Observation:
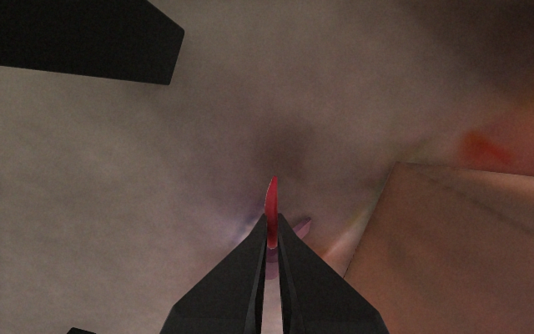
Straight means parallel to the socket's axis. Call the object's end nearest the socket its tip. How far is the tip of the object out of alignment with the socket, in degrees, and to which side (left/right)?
6 degrees, right

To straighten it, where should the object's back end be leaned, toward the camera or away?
It should be leaned away from the camera.

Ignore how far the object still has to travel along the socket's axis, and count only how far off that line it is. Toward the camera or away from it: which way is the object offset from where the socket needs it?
Toward
